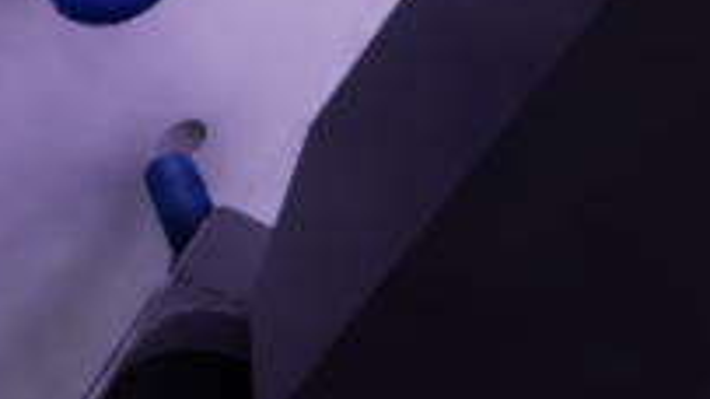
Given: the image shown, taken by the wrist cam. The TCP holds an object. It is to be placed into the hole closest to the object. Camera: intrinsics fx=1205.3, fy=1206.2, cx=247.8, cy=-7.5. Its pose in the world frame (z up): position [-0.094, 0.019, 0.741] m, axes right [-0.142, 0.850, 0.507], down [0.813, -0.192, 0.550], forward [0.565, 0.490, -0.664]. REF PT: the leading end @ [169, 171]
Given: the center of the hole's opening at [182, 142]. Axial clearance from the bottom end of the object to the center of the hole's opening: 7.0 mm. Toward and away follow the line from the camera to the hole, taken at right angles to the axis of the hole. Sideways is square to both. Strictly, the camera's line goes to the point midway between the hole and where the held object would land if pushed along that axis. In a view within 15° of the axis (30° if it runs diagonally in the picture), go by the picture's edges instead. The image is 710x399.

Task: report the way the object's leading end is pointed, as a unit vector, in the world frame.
[0.04, 0.19, -0.98]
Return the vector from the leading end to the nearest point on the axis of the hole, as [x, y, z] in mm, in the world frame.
[2.1, 6.2, 0.0]
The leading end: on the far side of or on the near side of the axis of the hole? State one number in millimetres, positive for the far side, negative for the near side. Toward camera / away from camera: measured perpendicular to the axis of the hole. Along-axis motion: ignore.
-5
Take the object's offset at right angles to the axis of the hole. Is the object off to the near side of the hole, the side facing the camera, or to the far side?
near
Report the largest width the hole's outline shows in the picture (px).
56
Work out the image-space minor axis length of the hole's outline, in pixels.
34
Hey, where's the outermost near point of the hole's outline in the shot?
[171, 128]
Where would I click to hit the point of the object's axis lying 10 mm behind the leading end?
[189, 216]
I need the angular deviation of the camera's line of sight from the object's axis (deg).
45
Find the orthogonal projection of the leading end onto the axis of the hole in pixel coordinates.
[203, 170]
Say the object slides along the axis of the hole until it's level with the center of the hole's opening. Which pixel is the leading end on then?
[148, 142]
